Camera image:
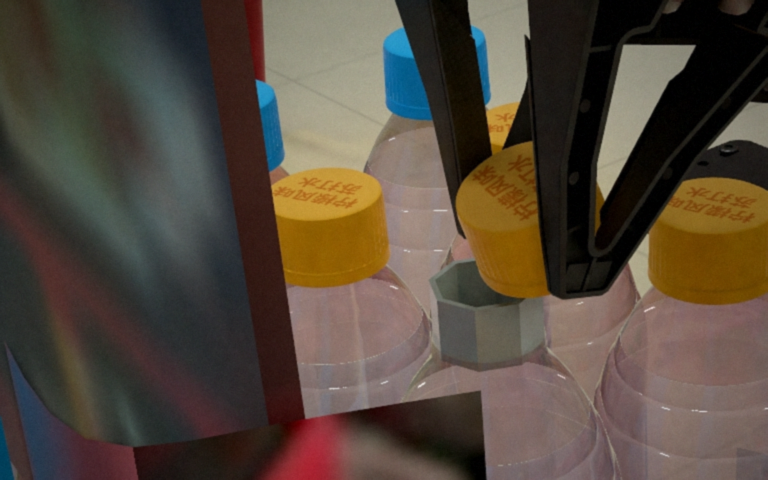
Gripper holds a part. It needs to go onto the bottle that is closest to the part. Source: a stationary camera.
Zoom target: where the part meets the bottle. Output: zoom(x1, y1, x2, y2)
zoom(368, 70, 768, 470)
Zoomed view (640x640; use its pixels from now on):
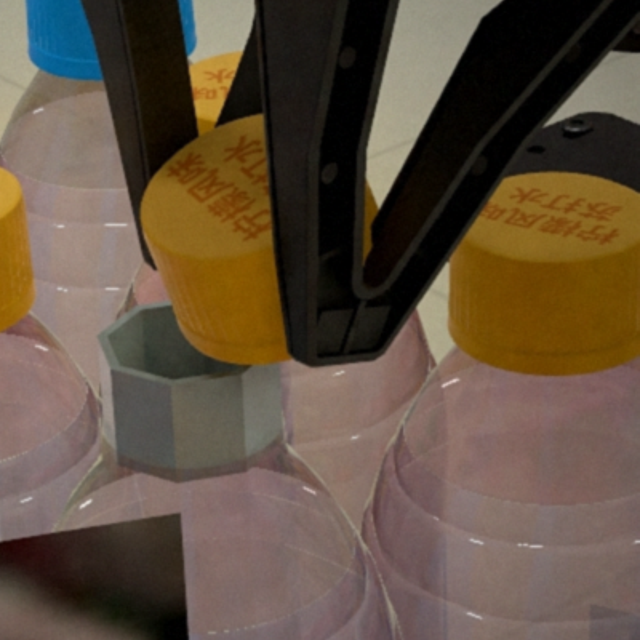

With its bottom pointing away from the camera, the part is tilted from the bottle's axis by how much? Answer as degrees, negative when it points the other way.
12

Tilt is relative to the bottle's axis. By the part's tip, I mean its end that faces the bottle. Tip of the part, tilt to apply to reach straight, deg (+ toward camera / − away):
12°

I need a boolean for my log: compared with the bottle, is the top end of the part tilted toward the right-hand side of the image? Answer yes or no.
no

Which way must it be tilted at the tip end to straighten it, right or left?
left

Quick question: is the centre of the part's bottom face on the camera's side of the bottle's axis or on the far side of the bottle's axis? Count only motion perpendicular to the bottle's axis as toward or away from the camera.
Camera's side

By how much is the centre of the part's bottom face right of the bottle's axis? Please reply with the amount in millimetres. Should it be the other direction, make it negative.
14.0

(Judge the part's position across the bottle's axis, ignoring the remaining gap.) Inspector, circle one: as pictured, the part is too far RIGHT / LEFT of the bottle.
Right

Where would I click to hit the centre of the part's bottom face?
[285, 283]

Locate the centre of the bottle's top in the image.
[187, 338]

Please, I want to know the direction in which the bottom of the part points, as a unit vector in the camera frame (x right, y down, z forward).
[0.35, 0.72, 0.59]

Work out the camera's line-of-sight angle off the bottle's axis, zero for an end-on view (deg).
61

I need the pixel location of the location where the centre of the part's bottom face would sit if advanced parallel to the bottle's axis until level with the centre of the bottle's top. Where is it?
[288, 351]
